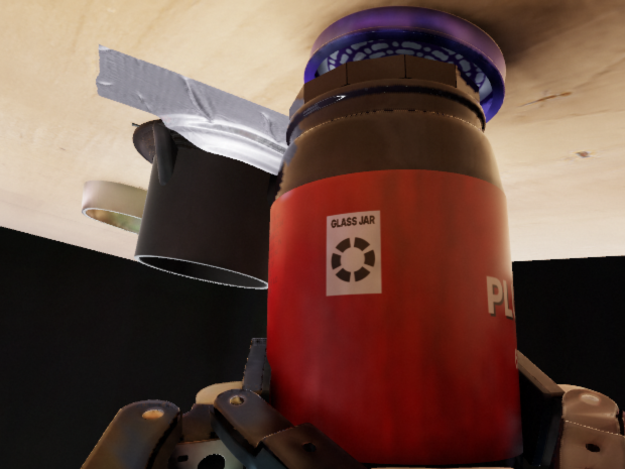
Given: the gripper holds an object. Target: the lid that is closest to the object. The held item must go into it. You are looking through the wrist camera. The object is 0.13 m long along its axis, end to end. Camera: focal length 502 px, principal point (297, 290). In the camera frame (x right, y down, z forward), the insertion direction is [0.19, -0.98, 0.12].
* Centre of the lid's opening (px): (399, 95)
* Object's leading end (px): (381, 109)
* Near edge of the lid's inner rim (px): (410, 39)
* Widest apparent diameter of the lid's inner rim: 179 px
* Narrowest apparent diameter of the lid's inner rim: 95 px
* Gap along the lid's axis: 9.5 mm
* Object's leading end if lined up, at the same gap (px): (394, 121)
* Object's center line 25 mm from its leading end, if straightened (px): (368, 182)
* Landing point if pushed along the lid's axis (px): (386, 82)

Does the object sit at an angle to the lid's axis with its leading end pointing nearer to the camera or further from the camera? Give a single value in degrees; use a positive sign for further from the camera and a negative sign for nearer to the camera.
1

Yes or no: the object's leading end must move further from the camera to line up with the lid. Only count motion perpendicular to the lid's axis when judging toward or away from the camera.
Yes

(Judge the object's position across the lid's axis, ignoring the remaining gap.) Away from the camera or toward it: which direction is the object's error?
Toward the camera.

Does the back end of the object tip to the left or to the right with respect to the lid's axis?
Right

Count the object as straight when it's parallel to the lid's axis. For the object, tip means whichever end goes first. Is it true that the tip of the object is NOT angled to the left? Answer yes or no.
no

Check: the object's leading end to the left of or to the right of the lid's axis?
Left

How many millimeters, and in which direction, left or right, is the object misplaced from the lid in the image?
5.0 mm, left
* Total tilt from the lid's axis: 10°
